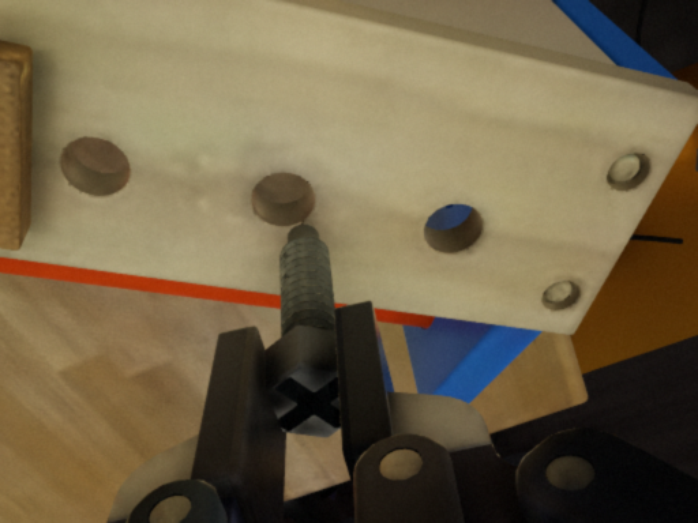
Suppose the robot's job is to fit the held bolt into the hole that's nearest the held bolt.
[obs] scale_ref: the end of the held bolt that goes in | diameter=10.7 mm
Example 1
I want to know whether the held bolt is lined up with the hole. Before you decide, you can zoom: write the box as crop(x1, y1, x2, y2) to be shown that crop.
crop(220, 100, 460, 340)
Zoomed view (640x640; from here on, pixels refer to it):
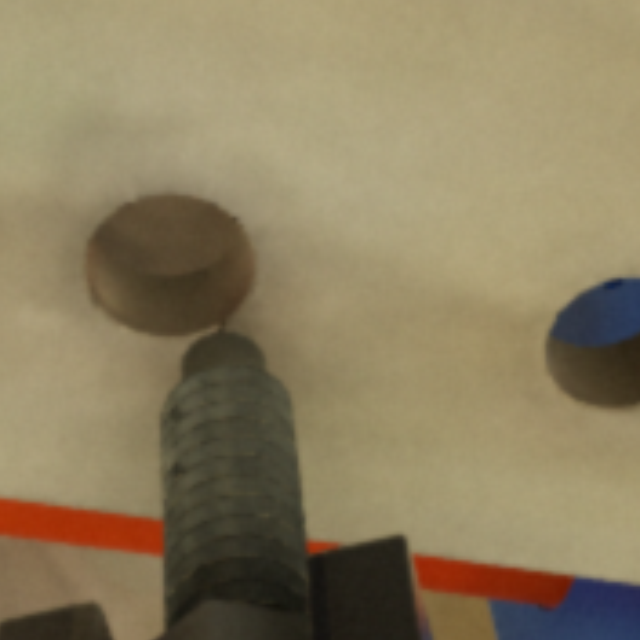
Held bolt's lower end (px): (223, 363)
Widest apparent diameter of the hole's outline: 169 px
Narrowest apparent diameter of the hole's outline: 142 px
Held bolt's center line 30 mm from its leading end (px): (238, 592)
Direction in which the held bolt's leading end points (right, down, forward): [-0.09, -0.59, 0.80]
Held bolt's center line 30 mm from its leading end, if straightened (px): (242, 595)
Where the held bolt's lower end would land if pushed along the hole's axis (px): (223, 361)
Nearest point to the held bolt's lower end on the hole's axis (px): (171, 272)

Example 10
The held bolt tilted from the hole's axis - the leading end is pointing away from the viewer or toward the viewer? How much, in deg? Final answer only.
Away, 1 degree

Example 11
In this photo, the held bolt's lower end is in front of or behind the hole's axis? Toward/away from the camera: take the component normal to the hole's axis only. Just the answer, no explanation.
Behind

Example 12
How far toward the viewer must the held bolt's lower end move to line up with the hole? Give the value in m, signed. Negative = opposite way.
0.0096
